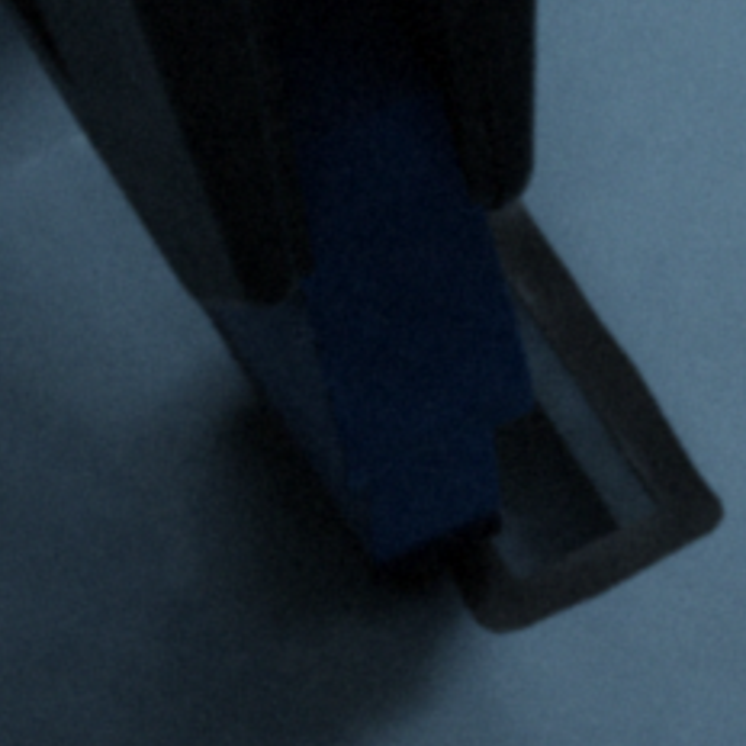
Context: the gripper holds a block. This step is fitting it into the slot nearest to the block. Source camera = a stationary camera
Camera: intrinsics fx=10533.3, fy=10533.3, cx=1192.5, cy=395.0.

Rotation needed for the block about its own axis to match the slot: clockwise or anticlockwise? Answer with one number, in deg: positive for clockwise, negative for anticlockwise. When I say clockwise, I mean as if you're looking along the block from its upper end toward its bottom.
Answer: 0
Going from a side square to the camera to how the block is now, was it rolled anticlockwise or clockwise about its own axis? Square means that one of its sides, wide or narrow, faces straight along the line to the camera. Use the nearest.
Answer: anticlockwise
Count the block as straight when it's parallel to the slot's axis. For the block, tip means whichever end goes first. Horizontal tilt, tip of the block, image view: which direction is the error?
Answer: Left
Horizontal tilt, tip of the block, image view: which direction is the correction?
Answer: Right
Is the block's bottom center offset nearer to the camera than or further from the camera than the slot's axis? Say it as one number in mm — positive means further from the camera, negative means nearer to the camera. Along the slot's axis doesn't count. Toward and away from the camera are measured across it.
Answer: -0.7
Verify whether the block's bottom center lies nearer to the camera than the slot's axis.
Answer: yes
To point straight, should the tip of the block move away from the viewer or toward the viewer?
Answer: toward
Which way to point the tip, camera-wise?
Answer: Toward the camera.
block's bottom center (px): [348, 414]
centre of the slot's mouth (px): [494, 400]
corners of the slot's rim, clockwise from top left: [329, 293], [474, 221], [663, 508], [514, 583]
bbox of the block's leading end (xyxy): [196, 245, 503, 587]
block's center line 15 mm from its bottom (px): [327, 209]
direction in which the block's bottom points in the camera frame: [0.00, 0.60, 0.80]
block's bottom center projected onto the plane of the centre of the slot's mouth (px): [360, 452]
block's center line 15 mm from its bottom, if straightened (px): [286, 210]
